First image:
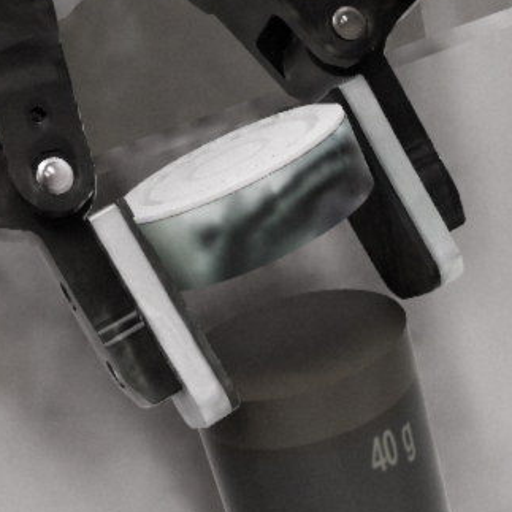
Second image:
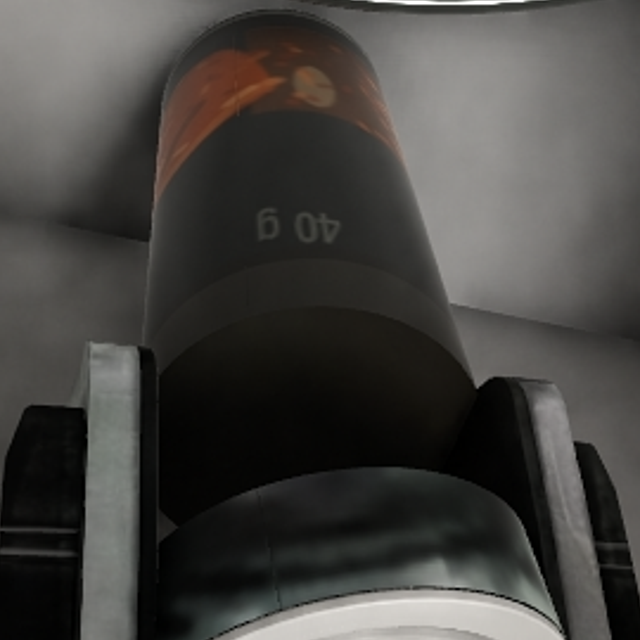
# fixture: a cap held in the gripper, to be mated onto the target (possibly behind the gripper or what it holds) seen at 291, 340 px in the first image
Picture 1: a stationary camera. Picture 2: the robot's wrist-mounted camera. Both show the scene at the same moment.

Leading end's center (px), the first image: (260, 228)
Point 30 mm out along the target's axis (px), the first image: (246, 177)
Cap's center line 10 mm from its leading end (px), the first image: (234, 174)
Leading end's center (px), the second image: (327, 593)
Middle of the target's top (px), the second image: (309, 448)
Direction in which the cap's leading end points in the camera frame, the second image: [-0.14, -0.72, 0.68]
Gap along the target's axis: 21.1 mm
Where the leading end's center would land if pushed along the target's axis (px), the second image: (311, 447)
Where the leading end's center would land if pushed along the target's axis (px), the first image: (291, 341)
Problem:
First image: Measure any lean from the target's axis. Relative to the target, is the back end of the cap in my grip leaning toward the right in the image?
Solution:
No
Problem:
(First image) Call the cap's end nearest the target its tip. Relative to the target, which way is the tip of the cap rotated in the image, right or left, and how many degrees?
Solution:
Right, 10 degrees
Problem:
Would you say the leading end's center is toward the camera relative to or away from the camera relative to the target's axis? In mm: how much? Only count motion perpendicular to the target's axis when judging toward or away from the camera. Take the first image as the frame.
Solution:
Toward, 0.3 mm
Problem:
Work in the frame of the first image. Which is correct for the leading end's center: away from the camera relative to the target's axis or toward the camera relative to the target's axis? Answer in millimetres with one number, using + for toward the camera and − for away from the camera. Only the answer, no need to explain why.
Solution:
0.3
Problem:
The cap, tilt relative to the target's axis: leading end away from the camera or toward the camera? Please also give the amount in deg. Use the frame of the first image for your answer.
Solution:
Toward, 4 degrees
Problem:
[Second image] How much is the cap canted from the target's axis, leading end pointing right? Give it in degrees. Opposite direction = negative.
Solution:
-5
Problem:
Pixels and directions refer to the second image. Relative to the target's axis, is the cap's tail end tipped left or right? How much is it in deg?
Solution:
Right, 5 degrees
